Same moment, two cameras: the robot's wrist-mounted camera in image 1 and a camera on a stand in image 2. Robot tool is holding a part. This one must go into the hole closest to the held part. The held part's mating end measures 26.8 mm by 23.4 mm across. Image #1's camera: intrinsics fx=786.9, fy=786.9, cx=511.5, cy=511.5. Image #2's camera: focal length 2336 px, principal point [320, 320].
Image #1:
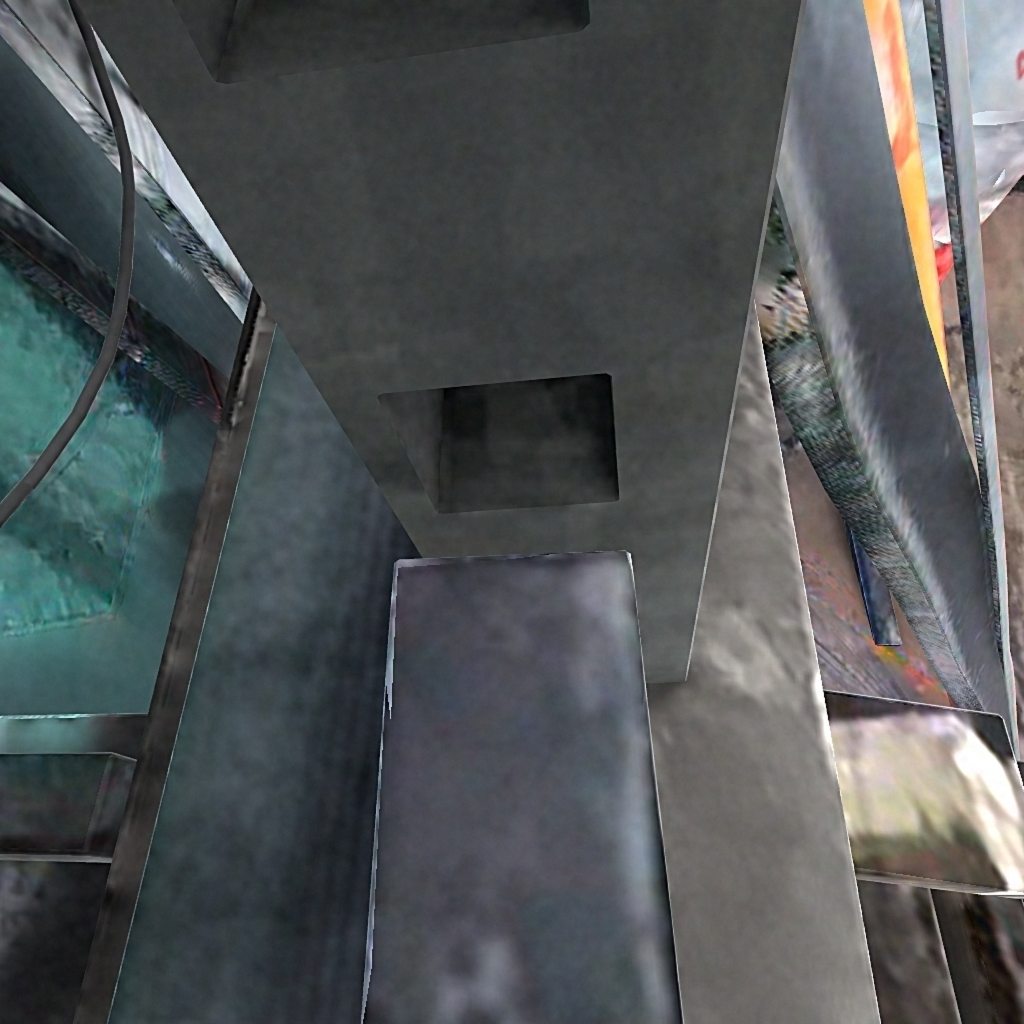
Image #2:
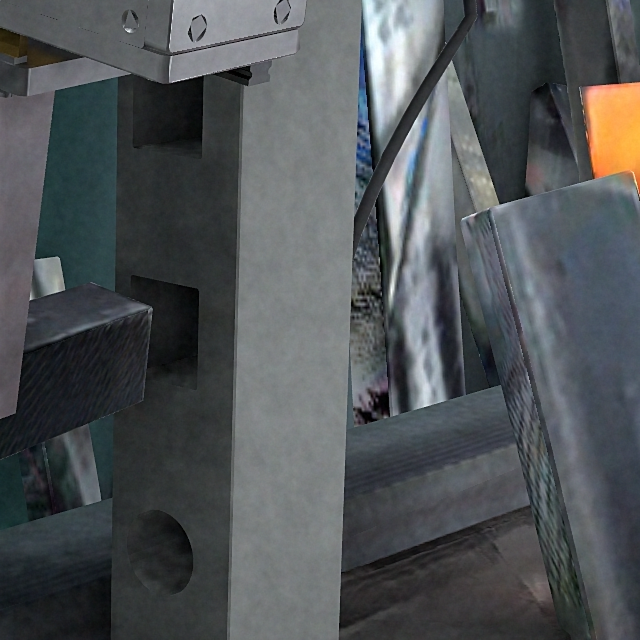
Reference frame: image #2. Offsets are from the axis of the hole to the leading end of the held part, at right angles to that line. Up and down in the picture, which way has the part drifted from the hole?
Up
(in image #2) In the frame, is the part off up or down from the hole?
up
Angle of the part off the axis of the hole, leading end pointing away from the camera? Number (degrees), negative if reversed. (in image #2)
-1
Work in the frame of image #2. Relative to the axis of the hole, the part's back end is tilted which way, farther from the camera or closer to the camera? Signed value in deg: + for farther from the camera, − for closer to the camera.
1
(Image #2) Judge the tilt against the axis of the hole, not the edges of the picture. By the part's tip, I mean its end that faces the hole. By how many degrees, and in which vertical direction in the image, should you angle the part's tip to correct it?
4° down
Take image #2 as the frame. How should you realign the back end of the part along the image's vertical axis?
Tilt it up
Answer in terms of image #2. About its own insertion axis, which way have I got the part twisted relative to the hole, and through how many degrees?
Clockwise, through 10 degrees.
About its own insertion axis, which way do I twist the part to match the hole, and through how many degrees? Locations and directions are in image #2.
Counterclockwise, through 10 degrees.
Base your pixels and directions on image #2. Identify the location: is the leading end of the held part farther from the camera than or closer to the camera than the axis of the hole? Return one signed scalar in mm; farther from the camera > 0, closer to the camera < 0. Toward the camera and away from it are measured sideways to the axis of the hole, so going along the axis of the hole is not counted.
-0.2
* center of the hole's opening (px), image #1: [511, 453]
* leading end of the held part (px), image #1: [510, 594]
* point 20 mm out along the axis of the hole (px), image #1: [511, 617]
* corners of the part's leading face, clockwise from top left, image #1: [393, 550], [632, 547], [597, 626], [420, 628]
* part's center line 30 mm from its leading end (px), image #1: [516, 913]
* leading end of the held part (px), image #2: [118, 341]
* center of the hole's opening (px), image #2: [163, 332]
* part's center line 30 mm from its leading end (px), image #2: [37, 369]
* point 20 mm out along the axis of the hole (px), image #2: [112, 345]
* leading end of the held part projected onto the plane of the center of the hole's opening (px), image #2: [163, 329]
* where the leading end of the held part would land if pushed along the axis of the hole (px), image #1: [510, 450]
